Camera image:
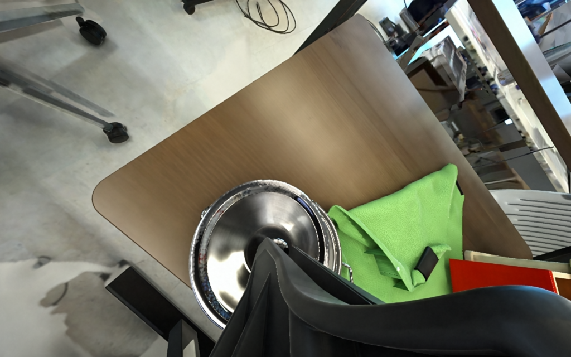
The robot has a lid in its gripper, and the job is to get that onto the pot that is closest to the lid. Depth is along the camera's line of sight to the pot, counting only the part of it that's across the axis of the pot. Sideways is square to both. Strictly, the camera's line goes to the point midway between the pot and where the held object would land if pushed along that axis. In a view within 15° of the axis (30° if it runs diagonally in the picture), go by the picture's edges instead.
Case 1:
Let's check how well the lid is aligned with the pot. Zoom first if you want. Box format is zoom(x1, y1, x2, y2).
zoom(70, 37, 390, 357)
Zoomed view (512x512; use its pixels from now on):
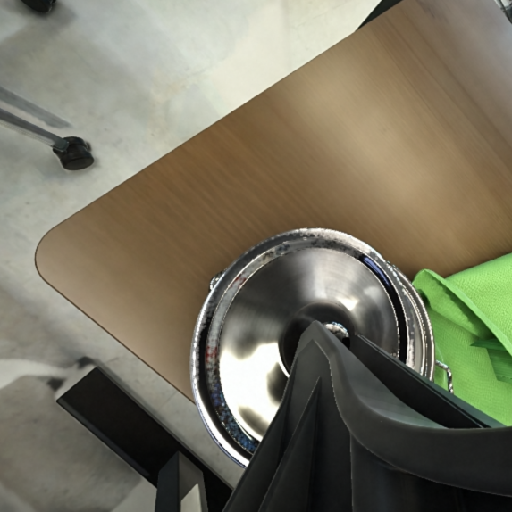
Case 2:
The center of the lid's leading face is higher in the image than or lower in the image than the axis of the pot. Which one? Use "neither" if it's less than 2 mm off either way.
neither
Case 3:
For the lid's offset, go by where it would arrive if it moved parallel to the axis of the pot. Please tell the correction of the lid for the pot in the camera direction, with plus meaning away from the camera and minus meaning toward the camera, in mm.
+24 mm
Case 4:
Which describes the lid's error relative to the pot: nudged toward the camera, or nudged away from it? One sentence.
It's nudged toward the camera.
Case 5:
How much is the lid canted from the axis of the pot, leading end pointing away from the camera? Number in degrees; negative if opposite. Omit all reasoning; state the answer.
0.2
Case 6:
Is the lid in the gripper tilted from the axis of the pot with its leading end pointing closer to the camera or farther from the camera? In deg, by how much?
0.2° farther
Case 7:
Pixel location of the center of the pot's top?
(355, 353)
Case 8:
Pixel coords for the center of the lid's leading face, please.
(319, 342)
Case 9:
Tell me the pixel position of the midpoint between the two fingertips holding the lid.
(330, 334)
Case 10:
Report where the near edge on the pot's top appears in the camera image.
(255, 326)
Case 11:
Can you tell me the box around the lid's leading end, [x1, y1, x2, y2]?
[190, 228, 413, 479]
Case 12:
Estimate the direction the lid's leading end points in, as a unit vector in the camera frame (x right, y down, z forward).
[-0.44, 0.21, 0.87]
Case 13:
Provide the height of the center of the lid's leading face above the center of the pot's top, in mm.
10
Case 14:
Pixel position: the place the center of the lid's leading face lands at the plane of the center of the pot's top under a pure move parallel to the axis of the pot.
(310, 339)
